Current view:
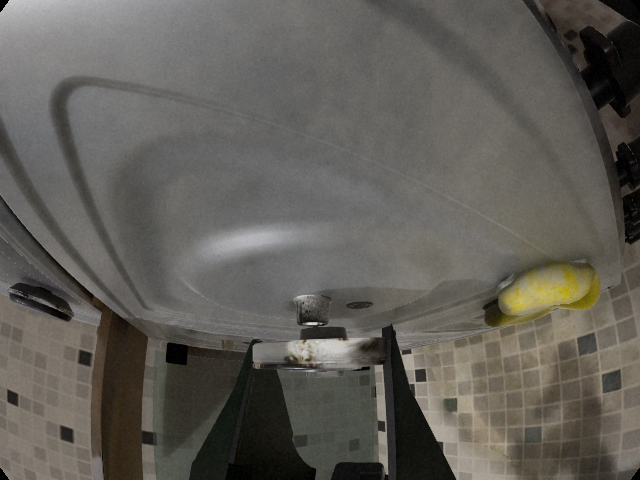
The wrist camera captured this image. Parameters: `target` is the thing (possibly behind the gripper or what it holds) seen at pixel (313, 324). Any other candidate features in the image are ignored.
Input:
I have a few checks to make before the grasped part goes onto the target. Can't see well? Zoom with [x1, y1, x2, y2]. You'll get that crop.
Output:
[280, 310, 380, 410]
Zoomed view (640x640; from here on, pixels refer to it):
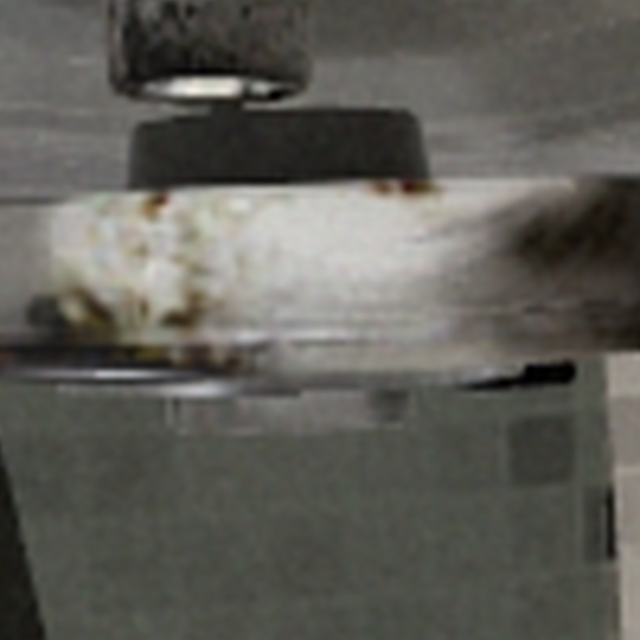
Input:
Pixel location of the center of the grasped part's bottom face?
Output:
(275, 127)
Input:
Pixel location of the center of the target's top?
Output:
(211, 92)
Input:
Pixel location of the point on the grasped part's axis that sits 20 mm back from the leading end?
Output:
(285, 388)
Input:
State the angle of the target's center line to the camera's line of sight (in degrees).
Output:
81 deg
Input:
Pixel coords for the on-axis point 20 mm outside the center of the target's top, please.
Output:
(214, 359)
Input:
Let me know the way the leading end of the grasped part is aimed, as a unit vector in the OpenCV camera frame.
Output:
[-0.04, -0.89, 0.45]
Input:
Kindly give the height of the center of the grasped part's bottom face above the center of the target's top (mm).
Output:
2.3 mm
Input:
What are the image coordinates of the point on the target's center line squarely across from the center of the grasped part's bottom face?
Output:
(211, 122)
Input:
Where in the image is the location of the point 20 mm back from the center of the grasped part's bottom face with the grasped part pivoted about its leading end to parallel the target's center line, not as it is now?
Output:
(280, 388)
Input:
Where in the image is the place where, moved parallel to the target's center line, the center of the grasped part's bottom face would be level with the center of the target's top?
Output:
(274, 98)
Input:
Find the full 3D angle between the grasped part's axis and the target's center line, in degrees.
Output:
1 deg
